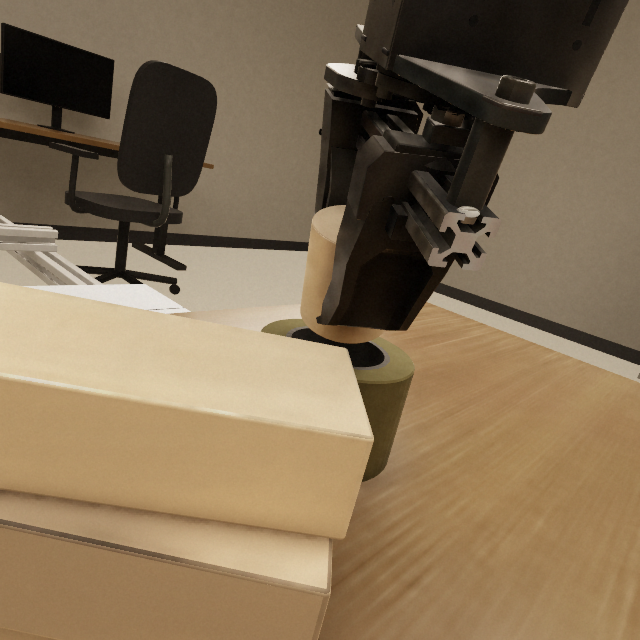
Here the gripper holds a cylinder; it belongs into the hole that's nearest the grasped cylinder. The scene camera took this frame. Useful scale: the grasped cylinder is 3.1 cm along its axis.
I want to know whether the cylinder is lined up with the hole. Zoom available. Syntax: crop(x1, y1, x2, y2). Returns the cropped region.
crop(230, 220, 420, 410)
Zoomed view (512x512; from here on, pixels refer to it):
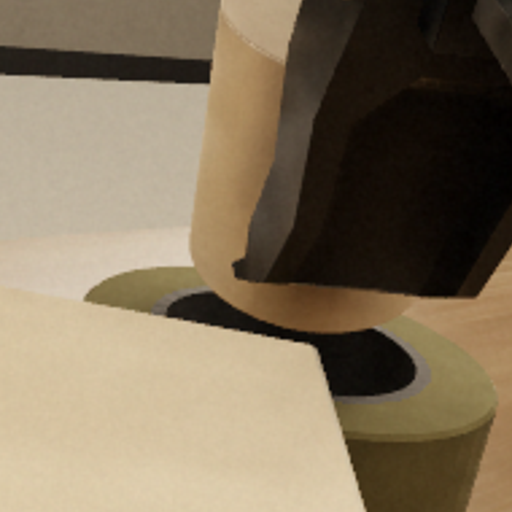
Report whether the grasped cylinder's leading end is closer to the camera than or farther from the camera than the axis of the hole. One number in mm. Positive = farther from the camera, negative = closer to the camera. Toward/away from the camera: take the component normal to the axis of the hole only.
-4.1
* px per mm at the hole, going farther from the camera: 2.6
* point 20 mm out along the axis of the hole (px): (328, 184)
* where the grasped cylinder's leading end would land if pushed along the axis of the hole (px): (284, 349)
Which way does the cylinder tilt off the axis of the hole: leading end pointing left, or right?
right
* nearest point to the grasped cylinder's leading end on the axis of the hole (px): (313, 248)
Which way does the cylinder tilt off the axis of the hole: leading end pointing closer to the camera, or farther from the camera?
farther
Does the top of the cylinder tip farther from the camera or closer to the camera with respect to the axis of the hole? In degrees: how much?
closer, 20 deg
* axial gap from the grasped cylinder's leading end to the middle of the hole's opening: 12.0 mm
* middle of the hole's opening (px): (291, 339)
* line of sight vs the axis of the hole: 71 deg
